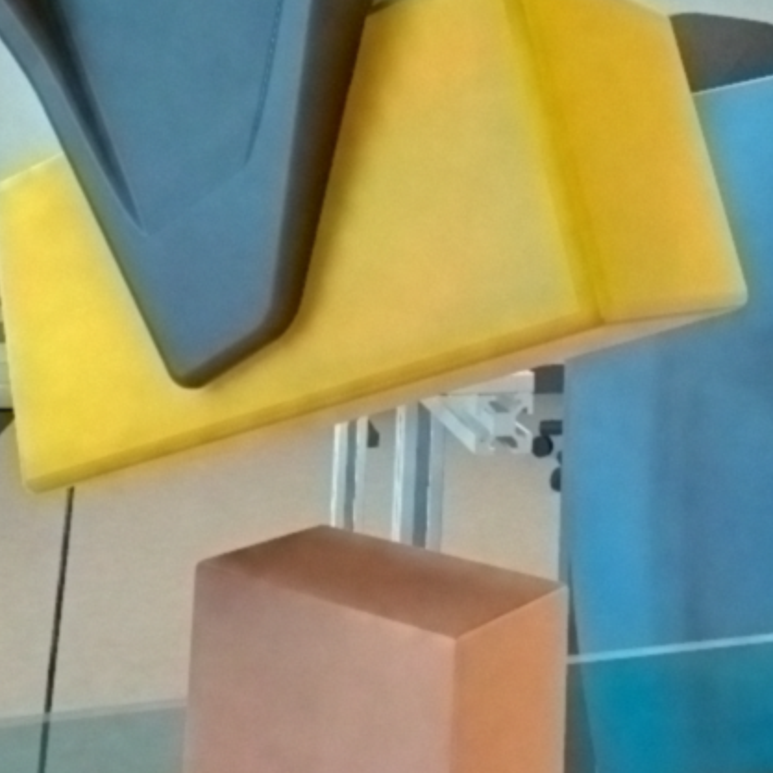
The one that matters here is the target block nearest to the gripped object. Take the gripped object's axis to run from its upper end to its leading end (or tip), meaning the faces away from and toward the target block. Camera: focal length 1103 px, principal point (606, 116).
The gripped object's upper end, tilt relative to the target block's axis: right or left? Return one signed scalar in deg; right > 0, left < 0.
-14

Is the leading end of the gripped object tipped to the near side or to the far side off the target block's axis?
Near side

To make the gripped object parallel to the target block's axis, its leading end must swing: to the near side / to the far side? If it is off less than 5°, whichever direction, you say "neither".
Far side

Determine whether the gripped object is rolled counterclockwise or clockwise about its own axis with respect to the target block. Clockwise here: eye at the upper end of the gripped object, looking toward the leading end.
Counterclockwise
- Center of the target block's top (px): (383, 570)
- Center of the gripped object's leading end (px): (389, 401)
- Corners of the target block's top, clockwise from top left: (194, 560), (324, 521), (576, 579), (462, 636)
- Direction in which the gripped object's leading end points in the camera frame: [0.25, 0.94, -0.24]
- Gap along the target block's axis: 14.3 mm
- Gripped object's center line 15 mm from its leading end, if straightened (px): (397, 228)
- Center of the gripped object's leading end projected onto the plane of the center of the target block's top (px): (382, 571)
